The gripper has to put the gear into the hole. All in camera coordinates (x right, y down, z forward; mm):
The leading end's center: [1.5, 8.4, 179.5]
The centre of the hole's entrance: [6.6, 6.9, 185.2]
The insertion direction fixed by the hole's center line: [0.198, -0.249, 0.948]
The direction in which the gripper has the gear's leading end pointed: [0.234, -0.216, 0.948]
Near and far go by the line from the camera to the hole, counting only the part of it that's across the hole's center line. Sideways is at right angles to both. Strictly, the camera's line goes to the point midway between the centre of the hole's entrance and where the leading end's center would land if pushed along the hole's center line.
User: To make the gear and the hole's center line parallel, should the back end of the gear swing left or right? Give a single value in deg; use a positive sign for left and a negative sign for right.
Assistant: -3

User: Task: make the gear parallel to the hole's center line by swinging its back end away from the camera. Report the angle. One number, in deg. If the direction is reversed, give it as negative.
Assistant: 1

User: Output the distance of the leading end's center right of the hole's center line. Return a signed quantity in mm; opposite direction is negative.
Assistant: -3.4
